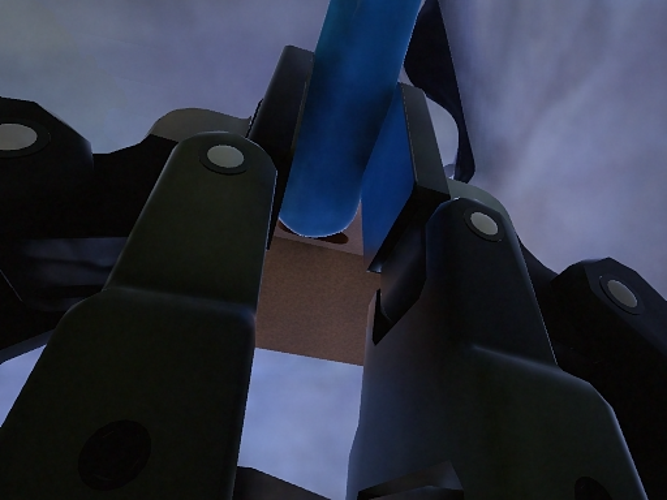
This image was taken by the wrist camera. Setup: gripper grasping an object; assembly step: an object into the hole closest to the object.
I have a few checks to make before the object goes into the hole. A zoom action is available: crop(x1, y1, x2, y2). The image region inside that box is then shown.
crop(130, 0, 530, 400)
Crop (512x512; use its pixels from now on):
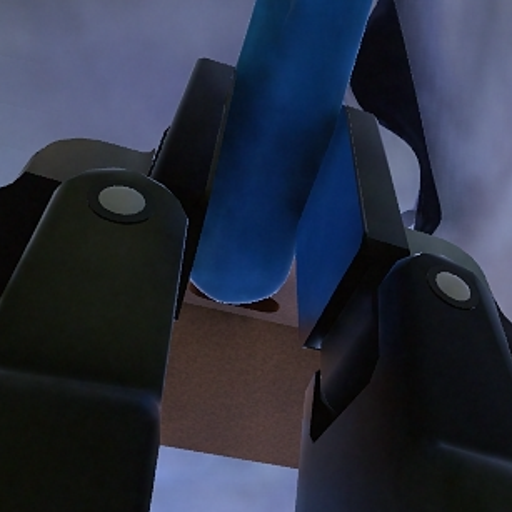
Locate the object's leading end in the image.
(223,298)
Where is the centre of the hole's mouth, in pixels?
(234,296)
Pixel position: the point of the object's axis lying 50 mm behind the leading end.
(292,72)
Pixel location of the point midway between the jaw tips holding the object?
(273,141)
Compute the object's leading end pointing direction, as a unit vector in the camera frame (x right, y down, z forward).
[-0.27, 0.67, 0.69]
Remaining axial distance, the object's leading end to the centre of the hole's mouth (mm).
6 mm
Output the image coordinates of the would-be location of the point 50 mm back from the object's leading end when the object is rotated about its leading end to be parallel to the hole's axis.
(286,58)
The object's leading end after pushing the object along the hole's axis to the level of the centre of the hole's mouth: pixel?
(218,319)
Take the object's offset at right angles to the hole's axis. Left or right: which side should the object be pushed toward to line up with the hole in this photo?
right
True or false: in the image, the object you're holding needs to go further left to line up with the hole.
False
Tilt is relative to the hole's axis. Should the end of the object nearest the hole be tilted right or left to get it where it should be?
right
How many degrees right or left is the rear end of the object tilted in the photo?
2° right.
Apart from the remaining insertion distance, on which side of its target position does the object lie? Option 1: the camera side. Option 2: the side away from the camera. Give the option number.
1
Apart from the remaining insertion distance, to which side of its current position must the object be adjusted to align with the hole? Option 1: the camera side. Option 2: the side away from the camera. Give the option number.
2
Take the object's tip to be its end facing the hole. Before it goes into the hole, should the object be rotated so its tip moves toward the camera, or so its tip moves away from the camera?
It should be rotated so its tip moves toward the camera.
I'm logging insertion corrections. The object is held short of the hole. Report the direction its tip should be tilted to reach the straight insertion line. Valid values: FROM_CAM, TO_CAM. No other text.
TO_CAM
